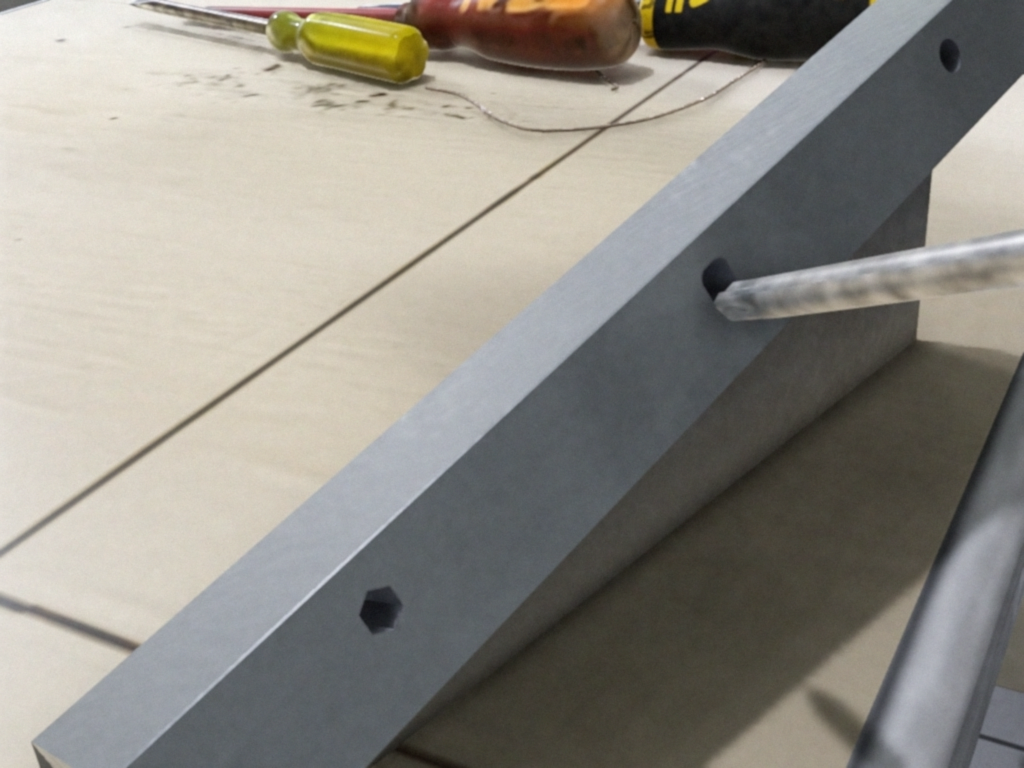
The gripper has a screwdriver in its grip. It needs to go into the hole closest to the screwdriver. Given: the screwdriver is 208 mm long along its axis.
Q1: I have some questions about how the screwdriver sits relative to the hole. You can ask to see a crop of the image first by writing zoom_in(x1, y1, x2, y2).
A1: zoom_in(680, 180, 930, 430)
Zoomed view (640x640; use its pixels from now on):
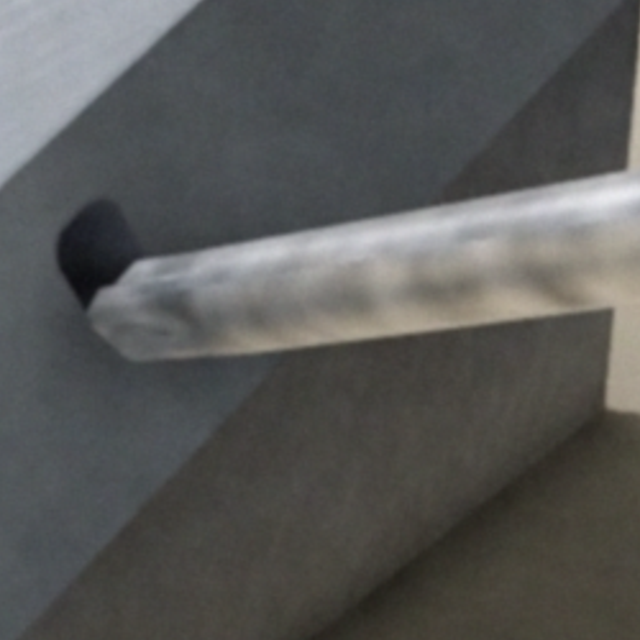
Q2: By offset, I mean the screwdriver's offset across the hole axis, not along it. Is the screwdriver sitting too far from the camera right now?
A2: No
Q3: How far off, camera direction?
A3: 4 mm too close to the camera.
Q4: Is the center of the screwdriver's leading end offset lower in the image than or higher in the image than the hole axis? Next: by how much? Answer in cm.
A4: Lower, 0.3 cm
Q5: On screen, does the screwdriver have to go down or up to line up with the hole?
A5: Up
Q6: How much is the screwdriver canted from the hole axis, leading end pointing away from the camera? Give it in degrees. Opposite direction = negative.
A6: +15
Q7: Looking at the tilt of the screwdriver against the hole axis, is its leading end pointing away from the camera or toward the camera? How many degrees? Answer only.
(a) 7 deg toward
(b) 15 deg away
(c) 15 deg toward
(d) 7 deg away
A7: b
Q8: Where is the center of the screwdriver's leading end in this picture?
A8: (96,317)
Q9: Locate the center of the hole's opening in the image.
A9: (101,257)
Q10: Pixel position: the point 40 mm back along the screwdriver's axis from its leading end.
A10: (536,248)
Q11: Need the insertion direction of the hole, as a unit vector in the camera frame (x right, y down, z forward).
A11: [-0.57, 0.07, 0.82]
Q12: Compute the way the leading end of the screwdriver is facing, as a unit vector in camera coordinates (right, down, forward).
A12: [-0.34, 0.02, 0.94]
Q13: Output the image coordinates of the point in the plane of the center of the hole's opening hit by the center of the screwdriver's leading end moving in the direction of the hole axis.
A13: (62,322)
